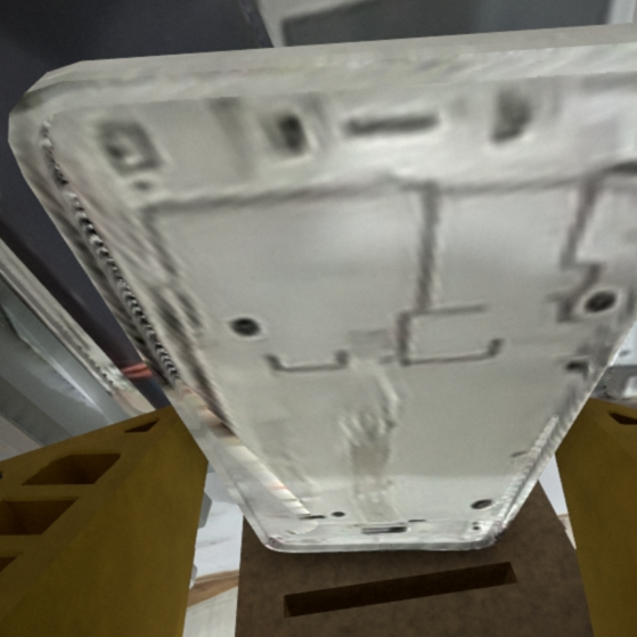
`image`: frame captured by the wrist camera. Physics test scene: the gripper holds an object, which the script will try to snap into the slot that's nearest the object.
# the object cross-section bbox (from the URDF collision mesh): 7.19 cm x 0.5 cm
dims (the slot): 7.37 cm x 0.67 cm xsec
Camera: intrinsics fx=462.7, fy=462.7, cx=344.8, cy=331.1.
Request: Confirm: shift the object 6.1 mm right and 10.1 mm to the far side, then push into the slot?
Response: No. That move goes the wrong way. Swing the object's tail end 12 degrees to the far side, pivoting on its leading end. Twist it 7 degrees counterclockwise, as seen from its tail end. Move the object 6.1 mm right and 10.1 mm to the near side. Then push it straight in.

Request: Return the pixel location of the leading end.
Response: (380, 542)

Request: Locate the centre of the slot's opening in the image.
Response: (400, 589)

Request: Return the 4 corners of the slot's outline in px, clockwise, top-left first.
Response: (283, 595), (509, 561), (518, 582), (283, 618)

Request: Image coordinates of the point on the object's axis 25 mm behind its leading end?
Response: (379, 515)

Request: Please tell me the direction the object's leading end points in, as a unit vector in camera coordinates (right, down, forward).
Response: [0.06, 0.65, 0.76]

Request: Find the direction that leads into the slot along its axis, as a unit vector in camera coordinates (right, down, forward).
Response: [0.07, 0.80, 0.60]

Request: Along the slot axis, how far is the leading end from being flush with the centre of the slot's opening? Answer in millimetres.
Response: 9.1 mm

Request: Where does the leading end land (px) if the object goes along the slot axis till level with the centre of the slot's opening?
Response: (380, 556)

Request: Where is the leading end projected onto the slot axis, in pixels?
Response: (400, 575)
